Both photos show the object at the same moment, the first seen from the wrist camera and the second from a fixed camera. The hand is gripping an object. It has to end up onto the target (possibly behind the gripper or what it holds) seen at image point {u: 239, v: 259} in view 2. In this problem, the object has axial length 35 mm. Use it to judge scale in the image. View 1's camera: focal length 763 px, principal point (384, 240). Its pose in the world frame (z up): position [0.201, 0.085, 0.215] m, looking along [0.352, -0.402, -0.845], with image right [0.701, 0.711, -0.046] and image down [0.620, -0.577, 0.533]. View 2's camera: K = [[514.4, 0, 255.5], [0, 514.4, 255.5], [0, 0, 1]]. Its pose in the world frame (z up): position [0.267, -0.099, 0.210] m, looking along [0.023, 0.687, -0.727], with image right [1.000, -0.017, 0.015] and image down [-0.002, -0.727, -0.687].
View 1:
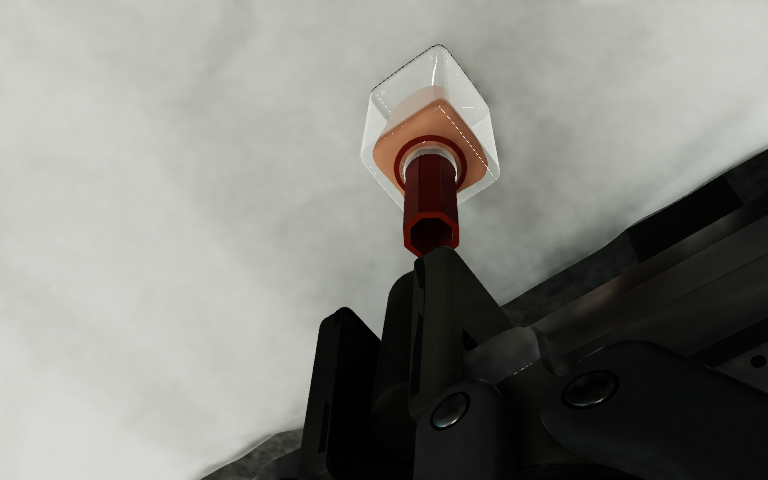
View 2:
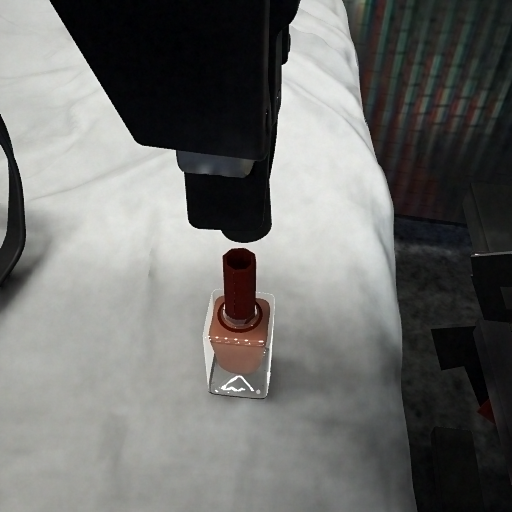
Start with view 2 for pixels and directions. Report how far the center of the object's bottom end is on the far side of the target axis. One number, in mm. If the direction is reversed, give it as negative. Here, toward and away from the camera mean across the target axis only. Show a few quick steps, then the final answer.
View 2: leading end at (246, 225), target at (239, 259)
View 1: leading end at (430, 303), target at (431, 236)
Let g be the gap along the axis, d the offset away from view 2's camera, and s the offset to the right in view 2
s ≈ 2.4 mm
In view 2 it looks 11.2 mm out along the axis: 0.68 g + 0.73 d - 0.01 s = 11.2
In view 1 it looks 13.3 mm out along the axis: 0.53 g - 0.57 d + 0.63 s = 13.3
Solving: g = 19.4 mm, d = -2.7 mm
Answer: -2.7
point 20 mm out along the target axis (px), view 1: (431, 291)
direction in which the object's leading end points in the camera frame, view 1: [0.09, -0.47, 0.88]
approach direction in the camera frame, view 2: [-0.02, 0.69, 0.73]
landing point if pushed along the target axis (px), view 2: (246, 265)
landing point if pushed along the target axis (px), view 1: (429, 250)
